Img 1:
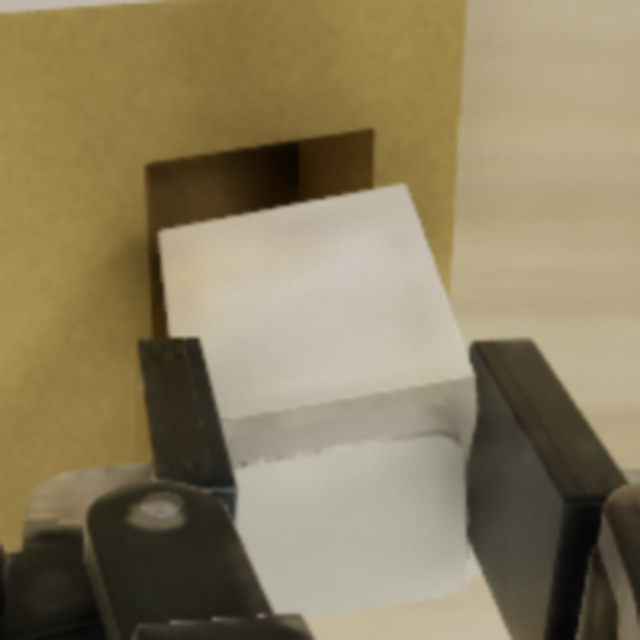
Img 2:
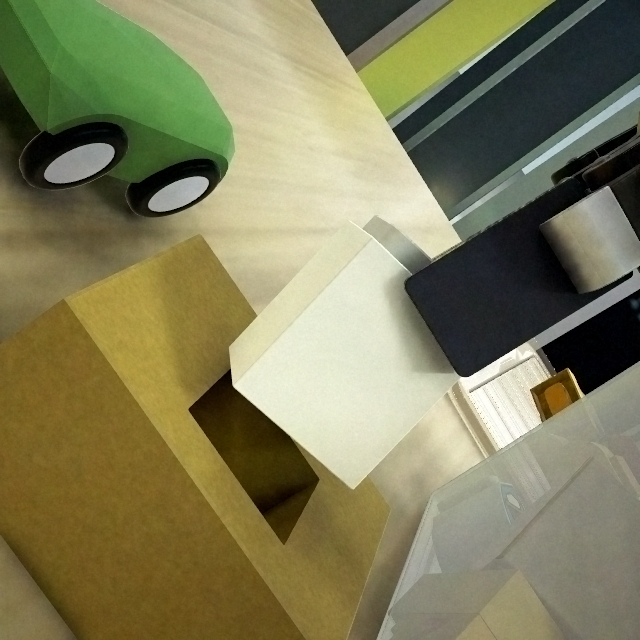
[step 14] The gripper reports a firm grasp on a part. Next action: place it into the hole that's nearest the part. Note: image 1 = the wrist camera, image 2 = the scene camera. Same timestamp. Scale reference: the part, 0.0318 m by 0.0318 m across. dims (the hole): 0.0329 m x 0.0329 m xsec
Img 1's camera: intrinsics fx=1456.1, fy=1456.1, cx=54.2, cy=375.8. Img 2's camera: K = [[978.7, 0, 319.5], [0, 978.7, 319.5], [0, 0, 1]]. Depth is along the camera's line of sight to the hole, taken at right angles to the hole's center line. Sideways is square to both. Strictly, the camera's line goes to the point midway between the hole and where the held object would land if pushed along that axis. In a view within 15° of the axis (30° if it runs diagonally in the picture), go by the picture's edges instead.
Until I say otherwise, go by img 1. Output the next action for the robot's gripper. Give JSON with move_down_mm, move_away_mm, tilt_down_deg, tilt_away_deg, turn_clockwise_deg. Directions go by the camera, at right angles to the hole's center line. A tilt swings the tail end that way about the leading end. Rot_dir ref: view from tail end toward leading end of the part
{"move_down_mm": -1.3, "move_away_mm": -2.7, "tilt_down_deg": -20, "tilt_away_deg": 0, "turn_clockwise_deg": 11}
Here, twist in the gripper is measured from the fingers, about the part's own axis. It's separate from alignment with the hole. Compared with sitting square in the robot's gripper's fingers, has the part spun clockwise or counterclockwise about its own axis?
counterclockwise
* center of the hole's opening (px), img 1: (262, 259)
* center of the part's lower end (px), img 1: (295, 303)
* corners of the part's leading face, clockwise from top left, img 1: (157, 229), (405, 181), (422, 371), (197, 411)
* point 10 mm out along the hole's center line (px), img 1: (290, 285)
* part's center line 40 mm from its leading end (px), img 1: (342, 515)
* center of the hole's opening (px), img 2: (259, 447)
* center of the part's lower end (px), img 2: (286, 415)
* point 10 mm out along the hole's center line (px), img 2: (296, 424)
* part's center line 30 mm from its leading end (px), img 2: (386, 309)
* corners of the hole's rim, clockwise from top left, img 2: (187, 409), (237, 361), (319, 479), (284, 545)
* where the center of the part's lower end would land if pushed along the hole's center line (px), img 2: (250, 437)
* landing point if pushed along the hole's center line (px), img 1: (267, 277)
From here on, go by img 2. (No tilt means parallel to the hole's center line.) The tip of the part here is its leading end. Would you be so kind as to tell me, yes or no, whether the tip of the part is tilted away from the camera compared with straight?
No
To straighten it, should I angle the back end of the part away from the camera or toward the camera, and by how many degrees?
Toward the camera, 13 degrees
